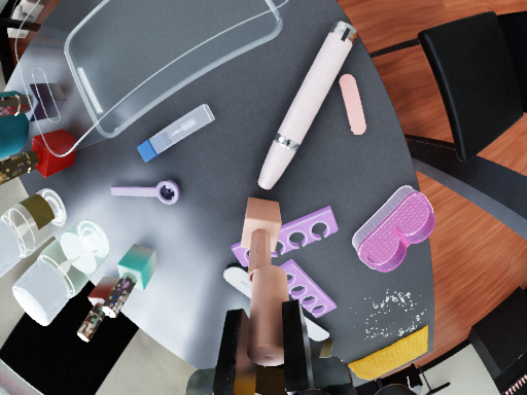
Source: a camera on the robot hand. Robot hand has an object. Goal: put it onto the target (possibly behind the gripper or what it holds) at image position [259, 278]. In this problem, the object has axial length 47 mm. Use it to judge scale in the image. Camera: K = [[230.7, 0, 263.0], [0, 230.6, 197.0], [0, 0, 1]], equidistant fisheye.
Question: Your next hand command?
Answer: Shift the object 6 mm left and 4 mm away from the camera. Then push it straight on.

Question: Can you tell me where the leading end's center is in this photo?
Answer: [269, 278]

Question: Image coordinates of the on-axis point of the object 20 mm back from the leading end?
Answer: [269, 306]

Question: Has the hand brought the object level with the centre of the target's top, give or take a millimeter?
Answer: no

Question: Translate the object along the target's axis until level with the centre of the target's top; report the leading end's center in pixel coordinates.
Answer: [269, 273]
